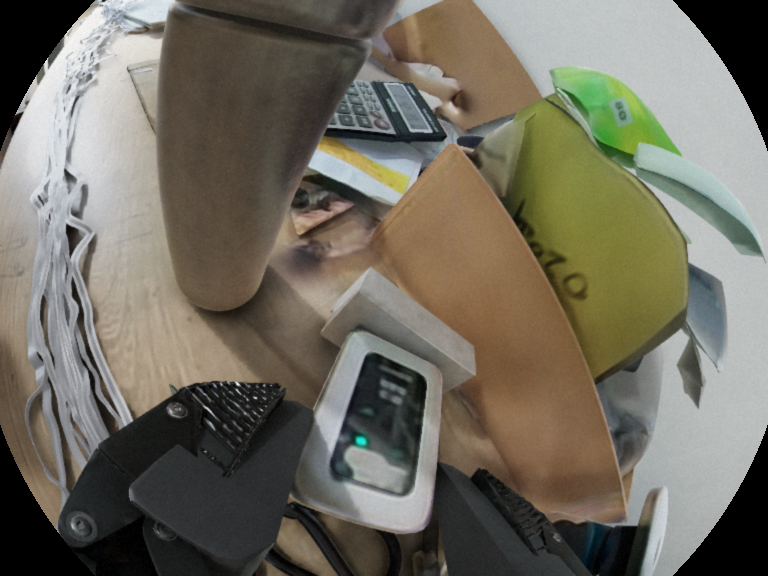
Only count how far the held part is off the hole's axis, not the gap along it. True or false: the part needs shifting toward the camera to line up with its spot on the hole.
False
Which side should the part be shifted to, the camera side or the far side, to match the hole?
The far side, 6.4 mm.
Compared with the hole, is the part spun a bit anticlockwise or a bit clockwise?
anticlockwise
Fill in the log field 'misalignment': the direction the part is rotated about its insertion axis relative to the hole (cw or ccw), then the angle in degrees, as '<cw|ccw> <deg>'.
ccw 11.1
